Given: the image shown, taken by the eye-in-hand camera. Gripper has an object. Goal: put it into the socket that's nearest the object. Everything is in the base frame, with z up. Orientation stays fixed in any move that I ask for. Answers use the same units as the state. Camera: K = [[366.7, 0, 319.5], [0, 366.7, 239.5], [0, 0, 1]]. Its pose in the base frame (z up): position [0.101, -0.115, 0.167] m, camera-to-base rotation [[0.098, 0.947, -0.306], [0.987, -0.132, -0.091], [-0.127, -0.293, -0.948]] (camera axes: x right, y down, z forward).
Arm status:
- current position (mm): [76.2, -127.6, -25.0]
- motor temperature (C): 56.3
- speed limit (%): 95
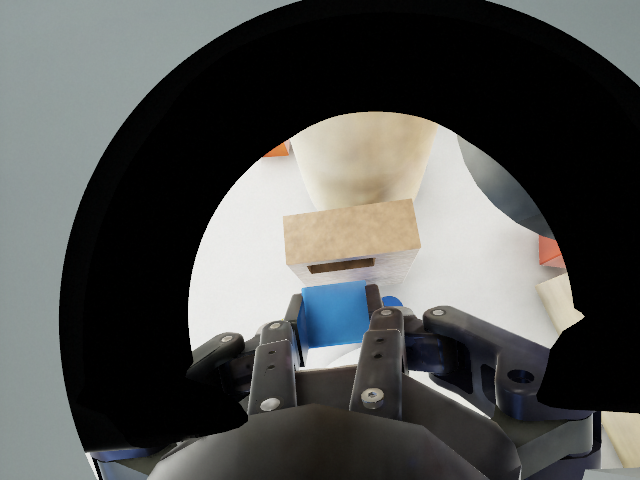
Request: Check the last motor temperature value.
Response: 56.3 C
